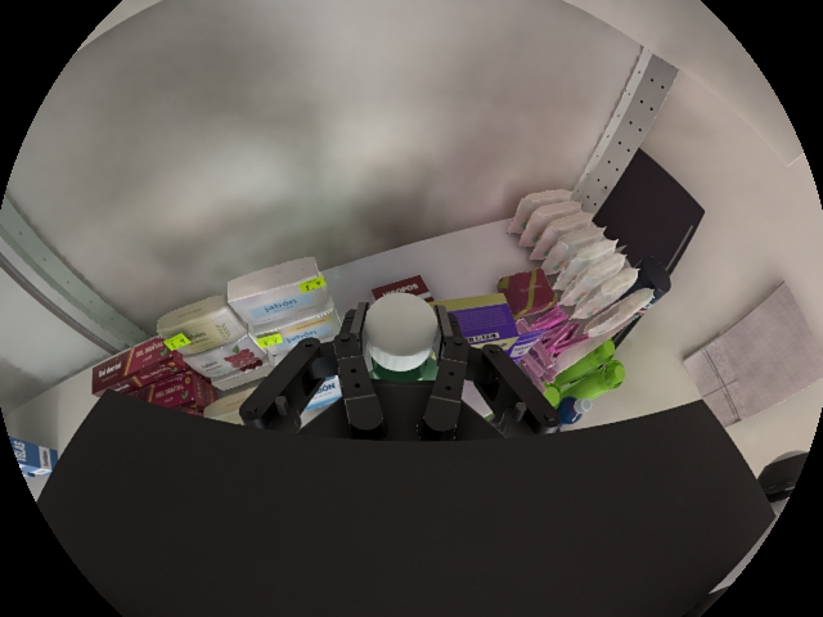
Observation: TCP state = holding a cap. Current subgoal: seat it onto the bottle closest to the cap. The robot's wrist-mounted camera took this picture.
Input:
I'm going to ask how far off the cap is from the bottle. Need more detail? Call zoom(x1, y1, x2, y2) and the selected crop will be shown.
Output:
zoom(340, 270, 470, 400)
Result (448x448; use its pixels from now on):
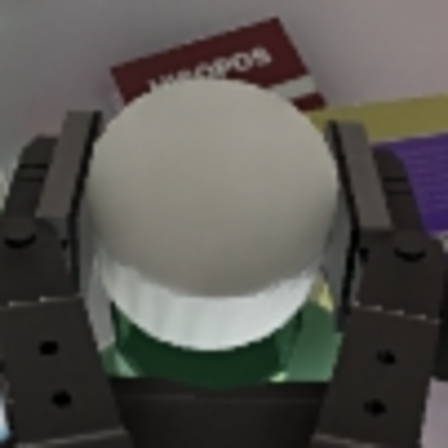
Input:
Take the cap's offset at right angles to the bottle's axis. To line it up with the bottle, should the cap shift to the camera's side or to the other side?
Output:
the camera's side
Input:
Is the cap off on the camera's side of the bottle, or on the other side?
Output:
the other side
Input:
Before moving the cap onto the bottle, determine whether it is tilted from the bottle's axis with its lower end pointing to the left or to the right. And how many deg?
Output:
0 degrees
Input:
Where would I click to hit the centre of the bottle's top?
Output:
(206, 314)
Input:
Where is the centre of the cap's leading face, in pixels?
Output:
(207, 246)
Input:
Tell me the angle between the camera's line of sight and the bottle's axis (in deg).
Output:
18 degrees
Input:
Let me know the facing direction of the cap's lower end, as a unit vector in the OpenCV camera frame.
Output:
[-0.08, 0.42, 0.90]
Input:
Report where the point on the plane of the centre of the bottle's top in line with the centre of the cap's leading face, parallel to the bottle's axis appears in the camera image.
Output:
(206, 254)
